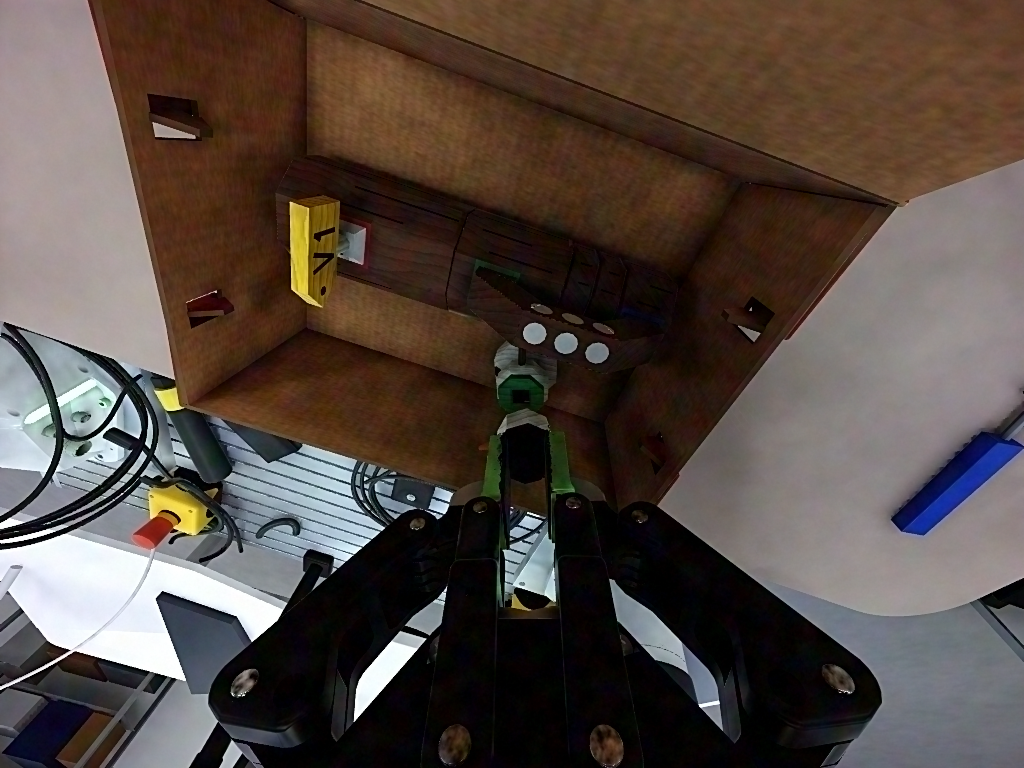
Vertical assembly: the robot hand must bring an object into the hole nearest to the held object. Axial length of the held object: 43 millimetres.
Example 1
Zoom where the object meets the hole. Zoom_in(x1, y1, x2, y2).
zoom_in(480, 360, 580, 460)
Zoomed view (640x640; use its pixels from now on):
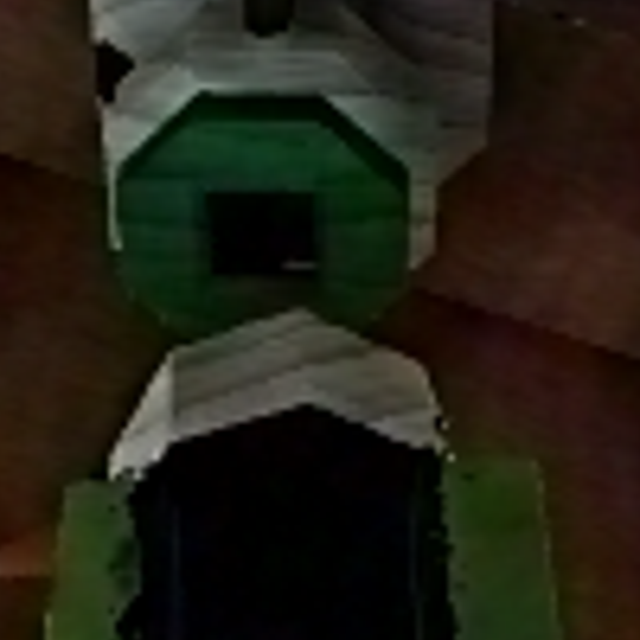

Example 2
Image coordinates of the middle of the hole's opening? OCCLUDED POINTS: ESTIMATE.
(260, 242)

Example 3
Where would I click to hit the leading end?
(278, 345)

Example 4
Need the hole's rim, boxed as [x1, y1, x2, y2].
[197, 191, 321, 293]

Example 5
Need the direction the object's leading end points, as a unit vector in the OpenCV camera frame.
[-0.01, -0.44, 0.90]

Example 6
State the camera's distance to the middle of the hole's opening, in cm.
20.7 cm

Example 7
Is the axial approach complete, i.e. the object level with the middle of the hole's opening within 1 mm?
No

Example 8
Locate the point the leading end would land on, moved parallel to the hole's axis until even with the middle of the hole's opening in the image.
(293, 245)

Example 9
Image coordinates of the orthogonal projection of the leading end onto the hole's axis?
(242, 342)

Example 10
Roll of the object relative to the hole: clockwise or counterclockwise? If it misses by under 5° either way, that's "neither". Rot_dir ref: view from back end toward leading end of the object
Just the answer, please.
Counterclockwise

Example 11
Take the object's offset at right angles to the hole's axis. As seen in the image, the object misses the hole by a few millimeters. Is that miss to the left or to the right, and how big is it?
To the right, 2.9 mm

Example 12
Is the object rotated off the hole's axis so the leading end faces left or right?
Left

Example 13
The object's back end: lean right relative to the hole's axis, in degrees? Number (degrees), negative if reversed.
+6

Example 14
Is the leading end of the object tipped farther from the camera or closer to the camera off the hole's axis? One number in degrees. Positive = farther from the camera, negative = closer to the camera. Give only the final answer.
+6
